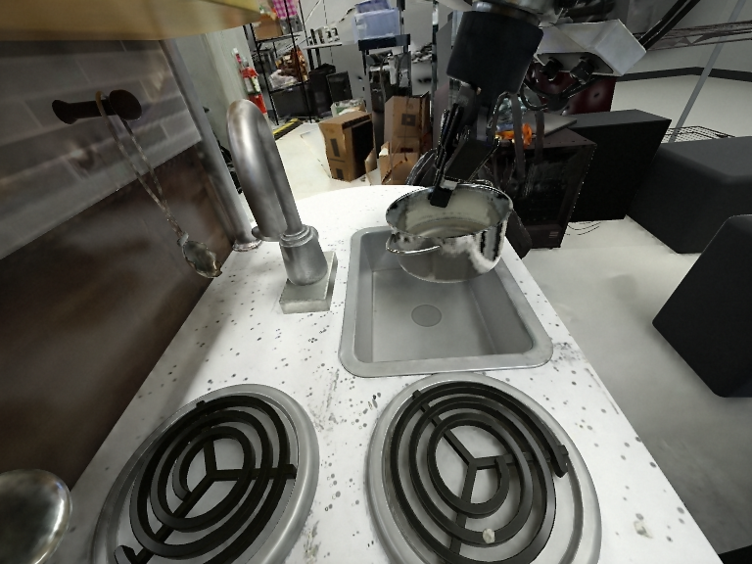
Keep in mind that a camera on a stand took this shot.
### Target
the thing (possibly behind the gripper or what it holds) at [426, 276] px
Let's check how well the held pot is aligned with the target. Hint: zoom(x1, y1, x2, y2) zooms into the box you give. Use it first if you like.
zoom(230, 90, 690, 550)
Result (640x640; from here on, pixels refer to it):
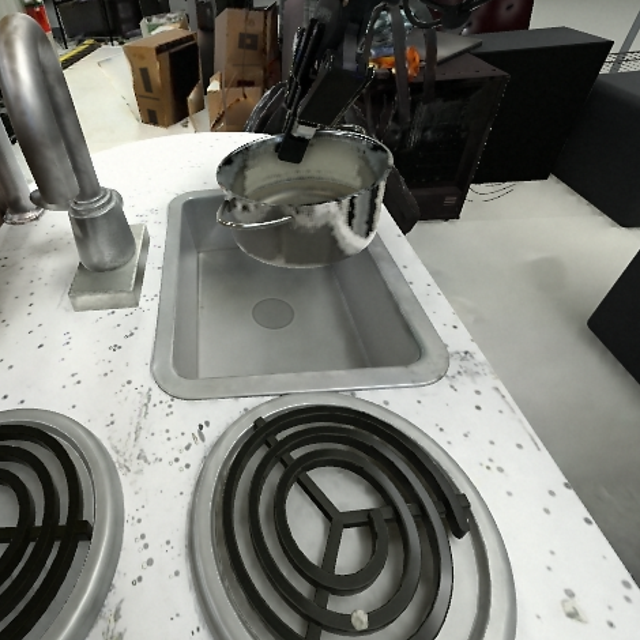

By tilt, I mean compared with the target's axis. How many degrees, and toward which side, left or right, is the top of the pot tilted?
4.8 degrees, left

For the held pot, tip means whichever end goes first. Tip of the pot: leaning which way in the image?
Right

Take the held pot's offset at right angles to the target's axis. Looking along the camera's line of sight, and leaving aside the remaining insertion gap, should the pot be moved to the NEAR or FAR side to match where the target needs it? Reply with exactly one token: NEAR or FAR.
NEAR

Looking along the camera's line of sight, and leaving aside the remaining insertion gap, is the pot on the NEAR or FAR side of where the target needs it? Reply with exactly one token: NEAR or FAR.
FAR

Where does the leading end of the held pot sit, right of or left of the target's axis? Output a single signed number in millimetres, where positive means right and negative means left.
22.6

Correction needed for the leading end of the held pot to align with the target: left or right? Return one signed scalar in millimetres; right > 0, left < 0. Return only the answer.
-22.6

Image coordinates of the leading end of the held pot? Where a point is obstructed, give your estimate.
(301, 229)

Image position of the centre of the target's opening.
(272, 258)

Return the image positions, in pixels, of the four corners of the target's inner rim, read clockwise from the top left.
(182, 198), (334, 185), (429, 364), (171, 380)

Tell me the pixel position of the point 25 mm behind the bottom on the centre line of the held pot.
(301, 204)

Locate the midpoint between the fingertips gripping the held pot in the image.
(288, 158)

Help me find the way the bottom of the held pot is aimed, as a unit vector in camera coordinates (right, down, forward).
[0.17, 0.78, 0.61]

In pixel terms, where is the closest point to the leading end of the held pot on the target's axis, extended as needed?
(273, 246)

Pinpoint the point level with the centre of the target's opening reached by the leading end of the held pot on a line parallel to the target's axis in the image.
(300, 242)

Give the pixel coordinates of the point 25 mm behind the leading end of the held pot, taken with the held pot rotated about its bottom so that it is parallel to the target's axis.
(303, 204)
